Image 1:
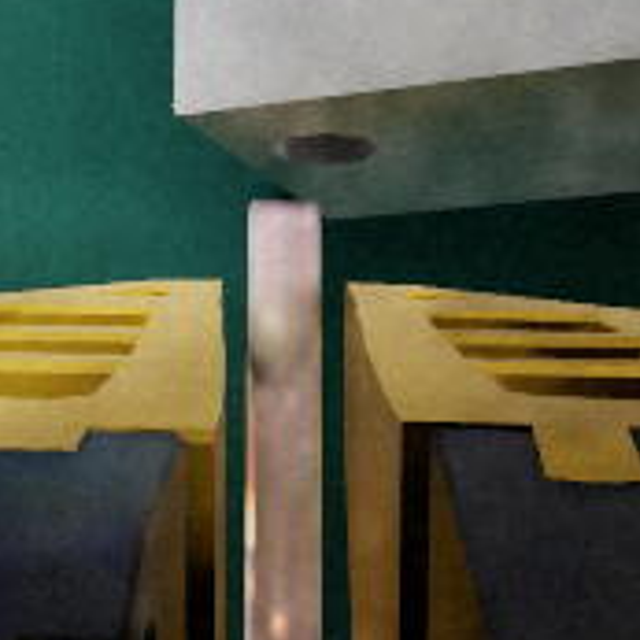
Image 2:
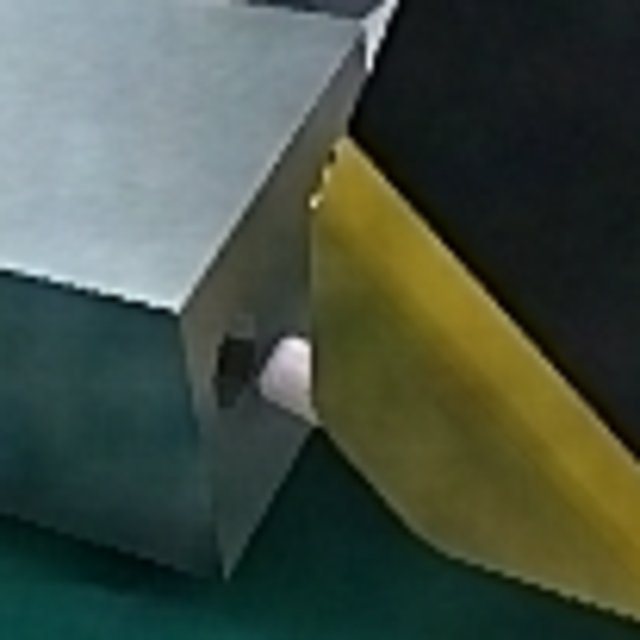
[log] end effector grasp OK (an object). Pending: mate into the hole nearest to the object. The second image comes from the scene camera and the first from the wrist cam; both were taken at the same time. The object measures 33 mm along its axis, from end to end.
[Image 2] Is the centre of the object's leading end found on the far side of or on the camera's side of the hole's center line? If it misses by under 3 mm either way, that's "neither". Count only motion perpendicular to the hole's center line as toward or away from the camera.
Camera's side

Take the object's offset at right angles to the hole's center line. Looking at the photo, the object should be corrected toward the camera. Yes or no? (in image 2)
No

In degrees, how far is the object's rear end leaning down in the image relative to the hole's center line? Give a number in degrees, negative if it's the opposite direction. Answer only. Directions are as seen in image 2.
14

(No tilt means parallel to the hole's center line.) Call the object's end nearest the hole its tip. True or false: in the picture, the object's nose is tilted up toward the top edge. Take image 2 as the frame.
True

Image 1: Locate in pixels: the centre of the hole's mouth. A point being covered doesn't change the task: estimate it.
(324, 149)

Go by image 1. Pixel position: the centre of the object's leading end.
(284, 201)

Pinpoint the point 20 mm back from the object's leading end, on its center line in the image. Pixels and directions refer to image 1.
(283, 474)

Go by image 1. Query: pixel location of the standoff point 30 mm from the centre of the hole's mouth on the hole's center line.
(336, 558)

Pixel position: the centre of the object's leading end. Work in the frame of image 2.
(273, 363)

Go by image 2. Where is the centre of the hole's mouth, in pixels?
(235, 361)

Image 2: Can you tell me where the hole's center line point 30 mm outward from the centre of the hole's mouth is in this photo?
(588, 451)

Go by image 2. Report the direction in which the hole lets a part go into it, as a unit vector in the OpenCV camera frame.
[-0.86, -0.25, 0.43]

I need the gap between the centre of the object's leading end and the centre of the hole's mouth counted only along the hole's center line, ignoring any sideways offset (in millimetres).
5

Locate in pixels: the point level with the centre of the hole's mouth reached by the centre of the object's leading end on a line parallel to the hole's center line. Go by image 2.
(219, 349)

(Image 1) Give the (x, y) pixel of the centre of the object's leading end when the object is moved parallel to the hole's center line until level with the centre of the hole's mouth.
(283, 140)

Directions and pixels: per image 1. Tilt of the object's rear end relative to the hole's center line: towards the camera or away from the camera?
Away

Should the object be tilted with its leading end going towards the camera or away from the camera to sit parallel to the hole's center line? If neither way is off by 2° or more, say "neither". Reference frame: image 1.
Away
